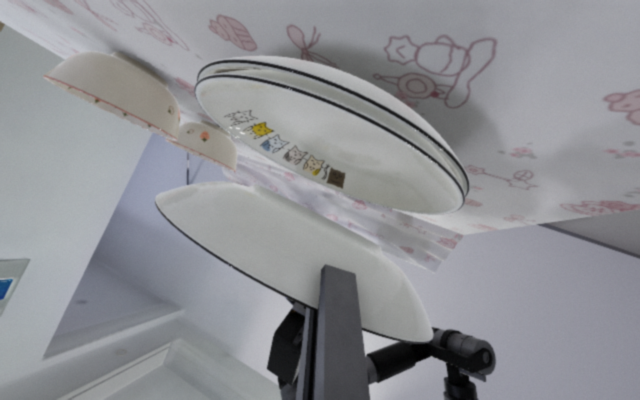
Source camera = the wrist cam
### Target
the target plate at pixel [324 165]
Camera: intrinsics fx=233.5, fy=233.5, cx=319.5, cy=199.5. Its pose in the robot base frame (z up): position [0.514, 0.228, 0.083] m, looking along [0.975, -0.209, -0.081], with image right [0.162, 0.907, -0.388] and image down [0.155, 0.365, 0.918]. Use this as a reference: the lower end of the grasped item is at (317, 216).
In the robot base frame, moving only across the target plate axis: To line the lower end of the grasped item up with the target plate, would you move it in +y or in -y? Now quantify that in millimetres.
-y, 11 mm
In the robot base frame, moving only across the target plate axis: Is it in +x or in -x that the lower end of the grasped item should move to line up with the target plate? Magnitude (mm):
Unclear from this view: probably between 8 mm -x and 3 mm +x. A closer look or another angle would help.
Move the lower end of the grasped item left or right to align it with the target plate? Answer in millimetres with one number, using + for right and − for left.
-11
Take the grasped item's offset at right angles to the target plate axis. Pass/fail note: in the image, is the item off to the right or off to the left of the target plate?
Off to the right
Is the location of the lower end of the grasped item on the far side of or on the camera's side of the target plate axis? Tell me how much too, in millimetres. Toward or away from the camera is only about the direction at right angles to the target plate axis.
Can't tell exactly from this view: probably between 5 mm to the camera's side and 11 mm to the far side. A closer look or another angle would help.
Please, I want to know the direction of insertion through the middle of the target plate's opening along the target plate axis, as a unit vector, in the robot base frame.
[0.00, 0.00, -1.00]
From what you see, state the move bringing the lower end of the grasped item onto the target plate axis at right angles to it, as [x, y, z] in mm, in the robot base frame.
[-1.0, -10.8, 0.0]
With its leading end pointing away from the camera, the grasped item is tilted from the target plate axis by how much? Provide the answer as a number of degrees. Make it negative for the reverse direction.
+0.5
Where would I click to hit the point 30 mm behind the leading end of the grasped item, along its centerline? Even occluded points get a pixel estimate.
(300, 250)
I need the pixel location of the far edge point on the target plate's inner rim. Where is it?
(319, 182)
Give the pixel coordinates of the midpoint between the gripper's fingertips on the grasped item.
(331, 281)
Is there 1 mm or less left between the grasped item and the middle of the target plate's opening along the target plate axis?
No
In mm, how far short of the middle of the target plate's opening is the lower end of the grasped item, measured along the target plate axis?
40 mm
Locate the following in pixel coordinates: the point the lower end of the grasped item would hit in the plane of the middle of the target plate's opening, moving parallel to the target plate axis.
(336, 170)
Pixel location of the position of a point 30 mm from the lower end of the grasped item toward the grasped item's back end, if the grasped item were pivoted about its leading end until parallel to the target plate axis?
(302, 251)
